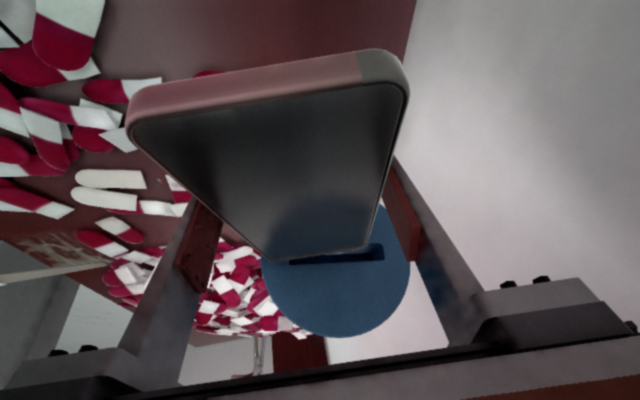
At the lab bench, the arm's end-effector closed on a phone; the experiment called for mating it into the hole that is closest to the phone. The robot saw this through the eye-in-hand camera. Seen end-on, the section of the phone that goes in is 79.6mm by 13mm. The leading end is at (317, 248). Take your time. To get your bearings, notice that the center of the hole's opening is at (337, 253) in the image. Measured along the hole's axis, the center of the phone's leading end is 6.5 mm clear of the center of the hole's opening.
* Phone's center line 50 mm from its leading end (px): (310, 229)
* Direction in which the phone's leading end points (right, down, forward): [0.08, 0.42, 0.90]
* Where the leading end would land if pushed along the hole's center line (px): (316, 250)
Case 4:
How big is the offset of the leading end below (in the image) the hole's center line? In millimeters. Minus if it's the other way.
-2.3
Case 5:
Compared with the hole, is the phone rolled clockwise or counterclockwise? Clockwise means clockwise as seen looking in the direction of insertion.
Counterclockwise
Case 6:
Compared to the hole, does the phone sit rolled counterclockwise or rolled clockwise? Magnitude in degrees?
Counterclockwise, 4 degrees
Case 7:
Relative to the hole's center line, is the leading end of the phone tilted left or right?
Right
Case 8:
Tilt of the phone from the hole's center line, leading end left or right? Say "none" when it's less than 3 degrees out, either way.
Right
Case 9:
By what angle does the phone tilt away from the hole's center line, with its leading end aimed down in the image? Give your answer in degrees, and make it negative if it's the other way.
1
